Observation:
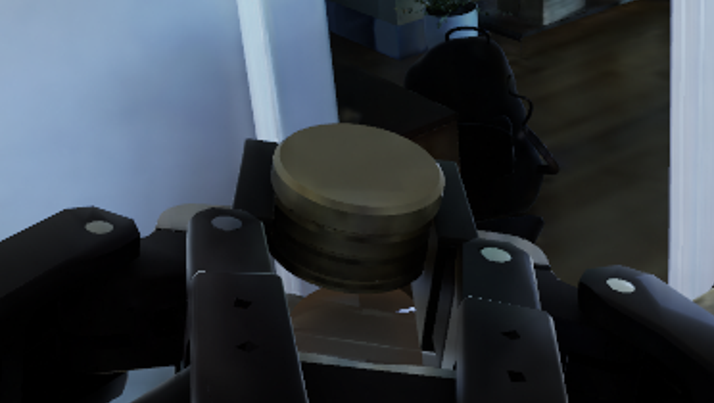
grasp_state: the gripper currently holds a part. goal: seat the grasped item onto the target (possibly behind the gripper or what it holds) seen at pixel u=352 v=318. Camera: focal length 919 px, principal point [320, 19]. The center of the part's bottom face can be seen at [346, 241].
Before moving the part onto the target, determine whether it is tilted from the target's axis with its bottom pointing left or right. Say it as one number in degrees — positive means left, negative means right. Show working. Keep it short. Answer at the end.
Bottom at [346, 241]
10 mm back along its center line: [354, 194]
If it were straight, that would be at [341, 193]
The difference has a component of 12.8 px right
At about 5.51 px/mm, that's 12.8 / 5.51 = 2.3 mm
Its top leans asin(2.3 / 10) = 13° that way, so its bottom points left
=> 13
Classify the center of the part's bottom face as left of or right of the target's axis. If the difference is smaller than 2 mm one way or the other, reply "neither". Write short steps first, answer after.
Bottom at [346, 241], target at [352, 318]
Gap along the axis ≈ 16.4 mm
Pushed straight on, it lands at [355, 316]
Its miss has a component of 2.9 px right
Scale that way ≈ 5.25 px/mm
Offset = 2.9 / 5.25 = 0.6 mm
=> neither
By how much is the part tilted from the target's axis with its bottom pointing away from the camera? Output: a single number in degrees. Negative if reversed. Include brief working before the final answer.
Bottom at [346, 241]
10 mm back along its center line: [354, 194]
If it were straight, that would be at [341, 193]
The difference has a component of 1.6 px closer to the camera
At about 2.7 px/mm, that's 1.6 / 2.7 = 0.6 mm
Its top leans asin(0.6 / 10) = 3° that way, so its bottom points farther from the camera
=> 3
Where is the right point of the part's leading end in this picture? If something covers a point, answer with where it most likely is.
[428, 248]
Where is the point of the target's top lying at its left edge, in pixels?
[286, 326]
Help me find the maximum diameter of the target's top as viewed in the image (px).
131
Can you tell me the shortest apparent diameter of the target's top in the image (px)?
81
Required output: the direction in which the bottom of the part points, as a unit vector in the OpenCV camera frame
[-0.13, 0.93, 0.35]
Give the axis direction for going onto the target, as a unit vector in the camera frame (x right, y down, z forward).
[0.11, 0.95, 0.31]
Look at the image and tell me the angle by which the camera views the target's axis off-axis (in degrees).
54
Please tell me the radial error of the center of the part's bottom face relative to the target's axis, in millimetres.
0.8
